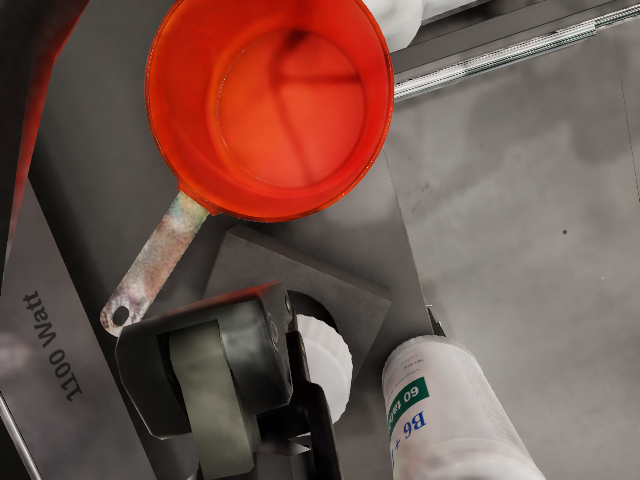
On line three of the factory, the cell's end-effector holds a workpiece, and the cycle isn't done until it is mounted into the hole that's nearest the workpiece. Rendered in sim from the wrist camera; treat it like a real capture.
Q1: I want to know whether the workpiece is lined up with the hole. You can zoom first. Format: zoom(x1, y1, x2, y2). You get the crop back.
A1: zoom(180, 220, 430, 470)
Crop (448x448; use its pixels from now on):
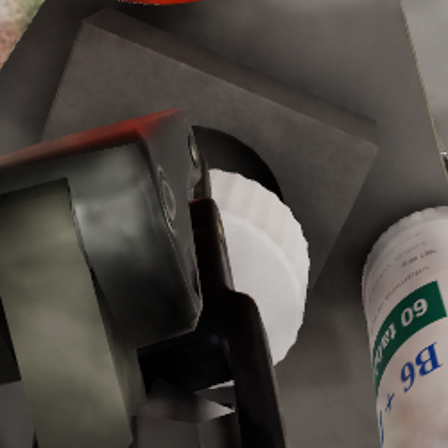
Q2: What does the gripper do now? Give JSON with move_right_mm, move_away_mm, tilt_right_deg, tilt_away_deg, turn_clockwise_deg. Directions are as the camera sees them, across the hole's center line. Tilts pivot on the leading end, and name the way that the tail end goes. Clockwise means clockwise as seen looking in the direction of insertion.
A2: {"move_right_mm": -9.1, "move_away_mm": -3.3, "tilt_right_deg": 0, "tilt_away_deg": -3, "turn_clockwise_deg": 0}
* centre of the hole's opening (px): (191, 214)
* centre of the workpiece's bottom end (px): (211, 257)
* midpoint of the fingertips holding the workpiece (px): (195, 264)
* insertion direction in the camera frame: [0.10, -0.21, 0.97]
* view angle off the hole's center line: 29°
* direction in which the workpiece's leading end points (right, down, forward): [0.12, -0.26, 0.96]
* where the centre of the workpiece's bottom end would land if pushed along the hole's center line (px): (218, 235)
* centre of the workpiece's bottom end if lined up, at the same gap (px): (183, 235)
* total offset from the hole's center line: 10 mm
